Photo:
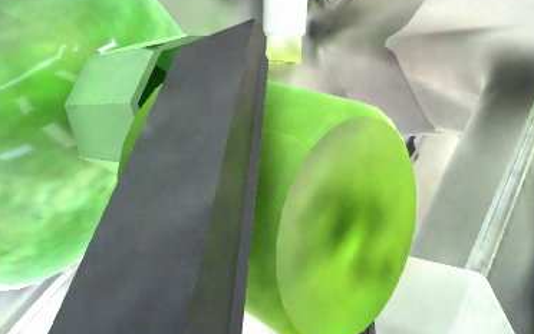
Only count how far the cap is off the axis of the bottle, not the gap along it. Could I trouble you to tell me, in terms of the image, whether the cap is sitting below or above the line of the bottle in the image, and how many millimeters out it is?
Below, 10.3 mm
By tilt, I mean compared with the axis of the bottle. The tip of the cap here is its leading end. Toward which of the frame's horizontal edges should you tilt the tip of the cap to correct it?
Toward the bottom edge
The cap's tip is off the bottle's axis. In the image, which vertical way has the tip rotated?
Up
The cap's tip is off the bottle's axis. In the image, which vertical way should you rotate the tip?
Down
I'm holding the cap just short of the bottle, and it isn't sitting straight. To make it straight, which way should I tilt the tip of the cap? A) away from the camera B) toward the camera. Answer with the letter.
A
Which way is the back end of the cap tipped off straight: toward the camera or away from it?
The back end is tipped away from the camera.
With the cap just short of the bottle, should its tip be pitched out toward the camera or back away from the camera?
Back away from the camera
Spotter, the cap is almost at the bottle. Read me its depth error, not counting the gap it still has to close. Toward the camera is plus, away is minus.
+3.4 mm
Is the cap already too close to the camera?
Yes
